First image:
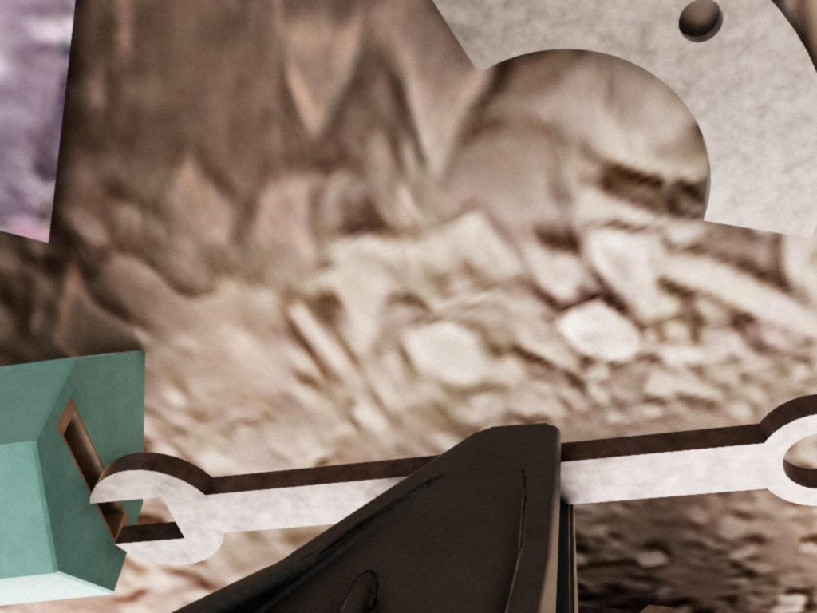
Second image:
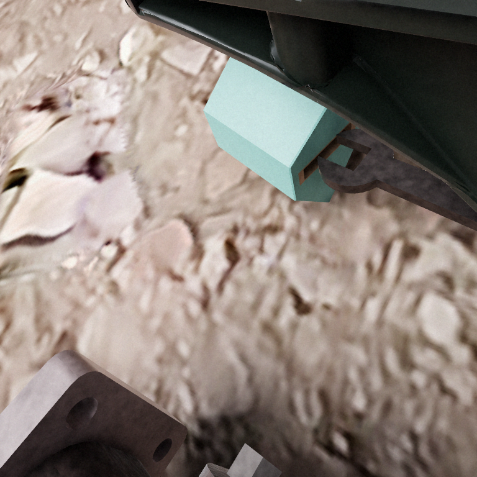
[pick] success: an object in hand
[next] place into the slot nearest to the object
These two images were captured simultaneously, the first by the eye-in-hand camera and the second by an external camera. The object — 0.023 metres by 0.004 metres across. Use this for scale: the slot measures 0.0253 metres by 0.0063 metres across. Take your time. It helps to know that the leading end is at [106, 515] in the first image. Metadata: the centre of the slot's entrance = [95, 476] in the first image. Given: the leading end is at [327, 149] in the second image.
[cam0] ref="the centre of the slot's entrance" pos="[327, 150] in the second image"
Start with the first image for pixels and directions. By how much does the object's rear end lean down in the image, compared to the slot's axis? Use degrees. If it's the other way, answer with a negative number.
1
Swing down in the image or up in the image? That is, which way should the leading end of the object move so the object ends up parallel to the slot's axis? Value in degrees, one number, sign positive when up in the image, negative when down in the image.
-1
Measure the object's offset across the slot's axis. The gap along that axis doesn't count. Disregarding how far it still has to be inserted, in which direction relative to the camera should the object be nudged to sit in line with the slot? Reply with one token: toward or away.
away
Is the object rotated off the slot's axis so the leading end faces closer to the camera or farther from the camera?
farther
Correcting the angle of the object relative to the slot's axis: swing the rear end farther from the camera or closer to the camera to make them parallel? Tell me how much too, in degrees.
farther, 8°
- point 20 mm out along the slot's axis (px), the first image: [205, 463]
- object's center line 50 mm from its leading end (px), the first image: [386, 490]
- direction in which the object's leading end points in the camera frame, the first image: [-0.96, 0.13, 0.24]
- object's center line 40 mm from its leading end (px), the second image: [447, 198]
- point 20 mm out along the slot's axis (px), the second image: [375, 179]
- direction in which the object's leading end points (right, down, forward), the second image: [-0.71, -0.47, 0.53]
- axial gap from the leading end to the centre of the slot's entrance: 3 mm
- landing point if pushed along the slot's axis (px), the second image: [321, 145]
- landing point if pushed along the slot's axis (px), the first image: [91, 516]
